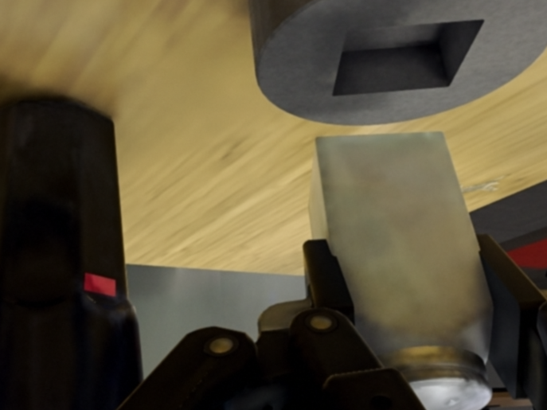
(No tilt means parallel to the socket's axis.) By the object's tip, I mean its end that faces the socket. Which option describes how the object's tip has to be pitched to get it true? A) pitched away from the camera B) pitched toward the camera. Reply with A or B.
B
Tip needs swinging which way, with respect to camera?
Toward the camera.
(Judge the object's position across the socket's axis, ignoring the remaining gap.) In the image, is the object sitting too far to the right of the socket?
No
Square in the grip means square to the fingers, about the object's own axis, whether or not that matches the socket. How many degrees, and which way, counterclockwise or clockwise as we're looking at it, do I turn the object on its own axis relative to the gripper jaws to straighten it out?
2 degrees counterclockwise
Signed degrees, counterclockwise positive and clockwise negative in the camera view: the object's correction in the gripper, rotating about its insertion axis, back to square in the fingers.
2°
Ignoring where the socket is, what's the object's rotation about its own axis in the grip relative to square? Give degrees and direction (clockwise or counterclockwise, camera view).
2° clockwise
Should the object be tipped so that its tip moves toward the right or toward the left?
Its tip should move toward the right.
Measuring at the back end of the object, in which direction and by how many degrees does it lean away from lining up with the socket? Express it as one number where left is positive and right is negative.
-2°
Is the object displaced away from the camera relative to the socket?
Yes
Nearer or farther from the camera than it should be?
farther
